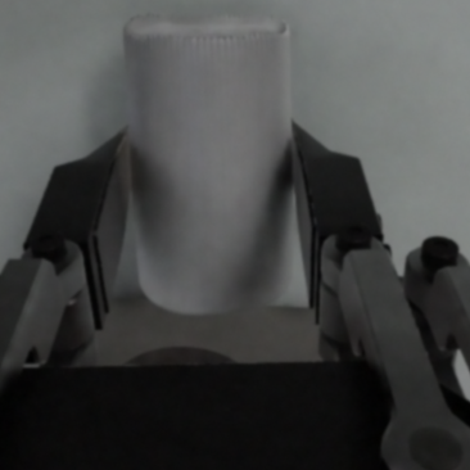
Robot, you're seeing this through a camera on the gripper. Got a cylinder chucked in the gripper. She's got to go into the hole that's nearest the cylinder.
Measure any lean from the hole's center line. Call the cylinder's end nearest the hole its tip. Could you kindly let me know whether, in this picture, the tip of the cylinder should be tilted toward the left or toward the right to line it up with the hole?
The tip should be tilted toward the left.
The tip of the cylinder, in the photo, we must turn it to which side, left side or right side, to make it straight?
left
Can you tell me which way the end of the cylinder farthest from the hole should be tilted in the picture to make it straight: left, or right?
Right
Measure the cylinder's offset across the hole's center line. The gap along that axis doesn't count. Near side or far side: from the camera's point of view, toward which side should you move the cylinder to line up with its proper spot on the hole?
Near side
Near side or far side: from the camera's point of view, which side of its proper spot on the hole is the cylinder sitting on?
Far side
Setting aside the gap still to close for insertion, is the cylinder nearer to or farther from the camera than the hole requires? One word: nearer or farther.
farther
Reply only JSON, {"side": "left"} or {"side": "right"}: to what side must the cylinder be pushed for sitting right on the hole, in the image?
{"side": "left"}
